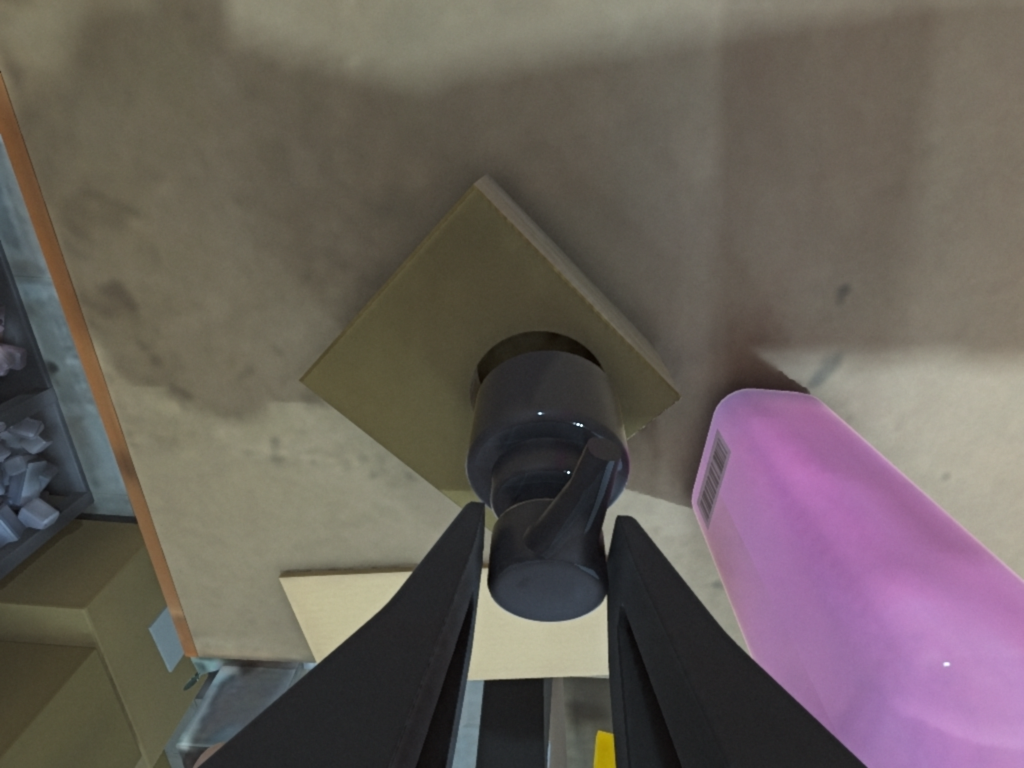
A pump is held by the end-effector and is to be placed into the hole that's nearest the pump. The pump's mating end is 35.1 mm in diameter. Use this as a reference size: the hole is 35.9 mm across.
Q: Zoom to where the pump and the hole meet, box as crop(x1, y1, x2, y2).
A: crop(370, 330, 740, 700)
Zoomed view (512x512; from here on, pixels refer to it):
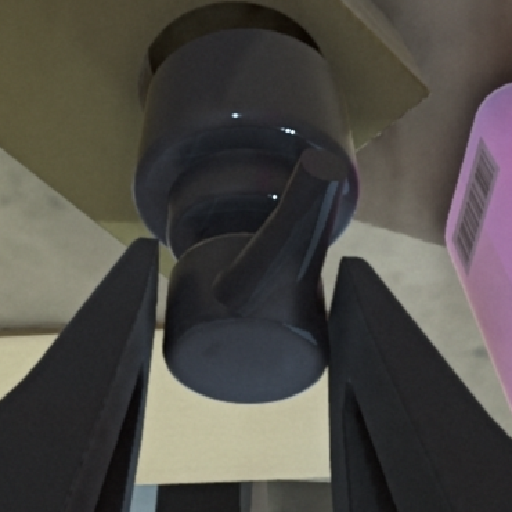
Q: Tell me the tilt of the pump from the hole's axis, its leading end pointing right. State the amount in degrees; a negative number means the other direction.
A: 1
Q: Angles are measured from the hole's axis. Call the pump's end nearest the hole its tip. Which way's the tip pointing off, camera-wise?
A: Toward the camera.
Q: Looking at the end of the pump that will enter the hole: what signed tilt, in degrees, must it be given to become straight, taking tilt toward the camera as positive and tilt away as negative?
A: -11°
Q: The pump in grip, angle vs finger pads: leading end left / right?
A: Left
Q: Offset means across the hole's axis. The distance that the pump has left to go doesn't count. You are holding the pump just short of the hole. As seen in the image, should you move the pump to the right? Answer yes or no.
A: No
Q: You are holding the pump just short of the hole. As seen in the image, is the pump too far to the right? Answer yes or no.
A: Yes
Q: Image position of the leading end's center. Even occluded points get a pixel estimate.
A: x=244, y=111
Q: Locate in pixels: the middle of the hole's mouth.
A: x=233, y=91
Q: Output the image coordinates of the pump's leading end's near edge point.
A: x=243, y=28
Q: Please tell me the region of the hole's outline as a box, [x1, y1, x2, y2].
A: [138, 1, 329, 172]
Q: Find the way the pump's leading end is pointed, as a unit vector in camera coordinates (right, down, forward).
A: [0.05, -0.60, 0.80]
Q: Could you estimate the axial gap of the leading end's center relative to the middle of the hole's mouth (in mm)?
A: 7.8
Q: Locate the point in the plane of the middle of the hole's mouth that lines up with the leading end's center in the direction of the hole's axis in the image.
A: x=244, y=91
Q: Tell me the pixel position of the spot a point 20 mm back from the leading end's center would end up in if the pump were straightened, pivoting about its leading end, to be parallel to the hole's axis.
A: x=247, y=173
